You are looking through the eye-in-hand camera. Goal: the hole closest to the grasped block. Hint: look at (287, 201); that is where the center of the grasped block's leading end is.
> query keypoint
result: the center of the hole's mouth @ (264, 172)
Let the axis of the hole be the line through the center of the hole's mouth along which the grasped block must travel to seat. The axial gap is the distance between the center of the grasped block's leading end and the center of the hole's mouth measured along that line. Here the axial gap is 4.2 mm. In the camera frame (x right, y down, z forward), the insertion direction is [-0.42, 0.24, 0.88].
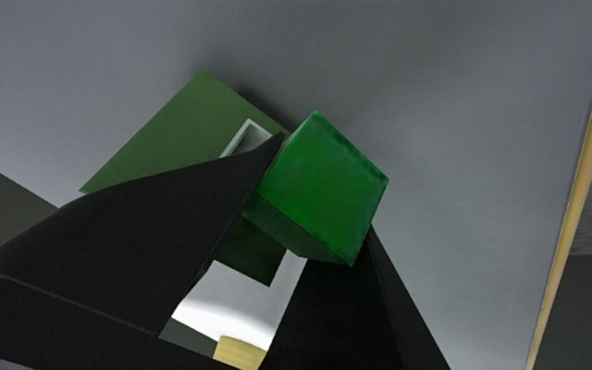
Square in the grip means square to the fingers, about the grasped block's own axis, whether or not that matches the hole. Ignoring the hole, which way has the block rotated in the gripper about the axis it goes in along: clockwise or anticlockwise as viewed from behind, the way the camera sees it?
clockwise
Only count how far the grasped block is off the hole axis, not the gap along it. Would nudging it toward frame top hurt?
No
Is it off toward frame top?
No
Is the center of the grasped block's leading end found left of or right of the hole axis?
Right
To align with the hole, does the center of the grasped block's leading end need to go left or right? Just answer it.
Left
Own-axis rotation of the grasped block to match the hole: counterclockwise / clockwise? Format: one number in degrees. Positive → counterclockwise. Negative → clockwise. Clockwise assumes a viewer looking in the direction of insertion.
6
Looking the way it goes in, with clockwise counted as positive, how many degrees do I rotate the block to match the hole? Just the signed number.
-6
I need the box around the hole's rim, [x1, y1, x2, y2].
[207, 122, 310, 225]
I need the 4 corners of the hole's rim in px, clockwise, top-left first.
(249, 122), (310, 165), (280, 225), (207, 181)
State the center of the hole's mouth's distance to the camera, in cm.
11.1 cm
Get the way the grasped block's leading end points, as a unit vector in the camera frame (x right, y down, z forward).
[-0.43, 0.21, 0.88]
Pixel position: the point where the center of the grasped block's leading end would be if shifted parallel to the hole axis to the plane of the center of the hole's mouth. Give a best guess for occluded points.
(284, 202)
